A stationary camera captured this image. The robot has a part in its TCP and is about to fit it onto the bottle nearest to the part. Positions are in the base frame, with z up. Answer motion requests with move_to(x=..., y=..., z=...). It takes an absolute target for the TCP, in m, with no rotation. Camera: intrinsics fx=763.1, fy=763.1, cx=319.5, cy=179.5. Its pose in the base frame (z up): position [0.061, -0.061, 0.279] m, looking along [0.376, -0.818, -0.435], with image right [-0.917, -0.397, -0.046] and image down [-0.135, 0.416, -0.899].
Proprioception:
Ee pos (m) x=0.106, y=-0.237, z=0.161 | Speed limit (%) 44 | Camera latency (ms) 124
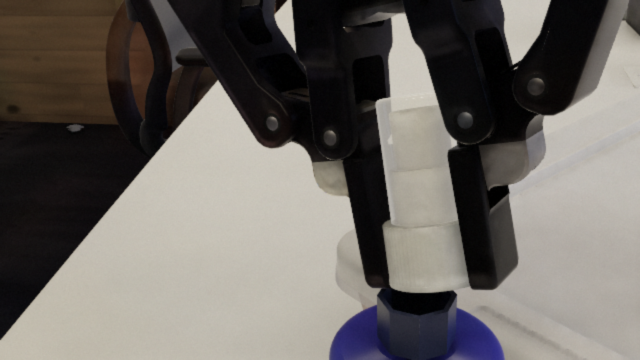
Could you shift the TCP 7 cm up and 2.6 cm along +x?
move_to(x=0.132, y=-0.237, z=0.231)

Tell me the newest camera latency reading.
124 ms

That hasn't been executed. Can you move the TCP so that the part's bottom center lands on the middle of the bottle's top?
move_to(x=0.112, y=-0.235, z=0.156)
